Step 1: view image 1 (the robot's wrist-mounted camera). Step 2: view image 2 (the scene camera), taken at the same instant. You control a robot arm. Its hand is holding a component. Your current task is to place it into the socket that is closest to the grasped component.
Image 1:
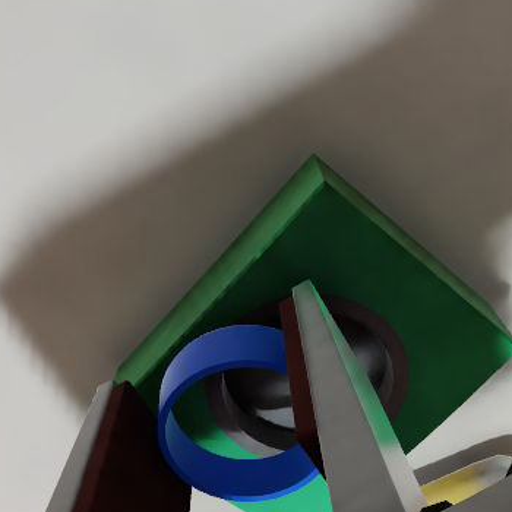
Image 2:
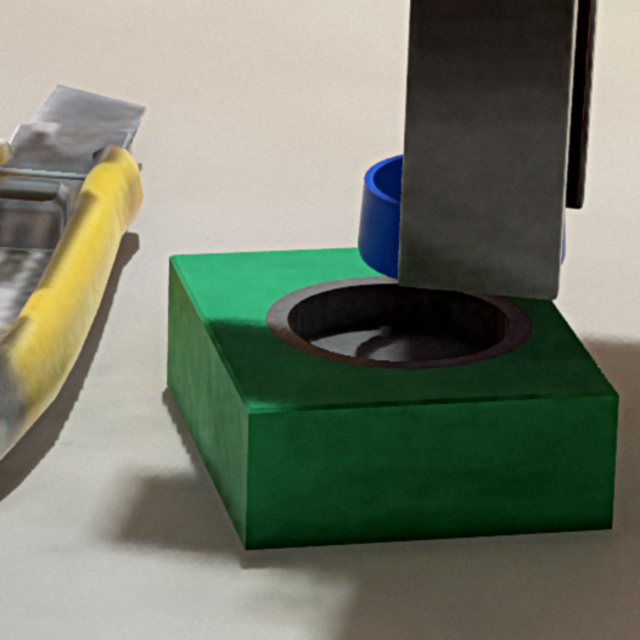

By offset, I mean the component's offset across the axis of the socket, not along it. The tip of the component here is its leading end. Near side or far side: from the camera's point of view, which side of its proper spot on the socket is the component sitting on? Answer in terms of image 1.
Near side
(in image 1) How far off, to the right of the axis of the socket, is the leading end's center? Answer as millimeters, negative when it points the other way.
-12.1
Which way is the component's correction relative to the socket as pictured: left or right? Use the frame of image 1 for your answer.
Right
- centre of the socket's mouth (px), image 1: (308, 385)
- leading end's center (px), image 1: (247, 399)
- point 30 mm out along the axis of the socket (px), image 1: (322, 479)
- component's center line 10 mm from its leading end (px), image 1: (247, 429)
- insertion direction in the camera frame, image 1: [-0.02, -0.22, 0.98]
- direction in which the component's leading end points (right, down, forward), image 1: [-0.03, -0.21, 0.98]
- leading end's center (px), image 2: (461, 254)
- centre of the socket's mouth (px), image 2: (399, 321)
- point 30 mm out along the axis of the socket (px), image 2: (405, 140)
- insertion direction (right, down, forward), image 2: [-0.05, 0.93, 0.35]
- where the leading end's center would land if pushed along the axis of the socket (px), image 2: (459, 305)
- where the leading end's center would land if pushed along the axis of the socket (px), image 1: (247, 375)
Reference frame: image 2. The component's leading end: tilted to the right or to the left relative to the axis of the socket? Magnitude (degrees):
0°
